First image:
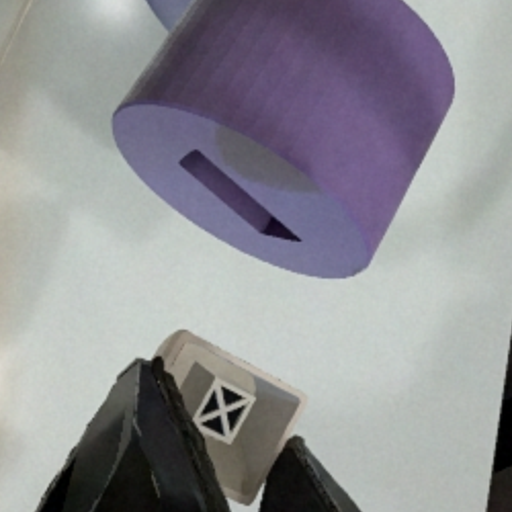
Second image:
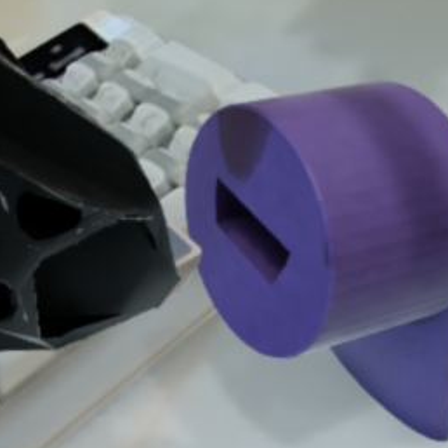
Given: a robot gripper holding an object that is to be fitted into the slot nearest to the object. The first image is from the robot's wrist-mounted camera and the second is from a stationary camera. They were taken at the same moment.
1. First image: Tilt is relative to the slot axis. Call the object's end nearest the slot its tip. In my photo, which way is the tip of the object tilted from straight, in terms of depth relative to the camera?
Toward the camera
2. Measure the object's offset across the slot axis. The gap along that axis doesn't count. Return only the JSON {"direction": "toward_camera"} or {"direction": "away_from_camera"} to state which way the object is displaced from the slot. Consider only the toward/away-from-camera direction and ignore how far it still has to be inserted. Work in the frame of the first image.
{"direction": "toward_camera"}
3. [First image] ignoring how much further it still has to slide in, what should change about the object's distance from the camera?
make it farther
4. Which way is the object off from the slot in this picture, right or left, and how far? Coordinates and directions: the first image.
Right, 12.0 mm
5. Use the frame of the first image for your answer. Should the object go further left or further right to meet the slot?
left
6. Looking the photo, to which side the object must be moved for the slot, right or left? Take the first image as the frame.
Left
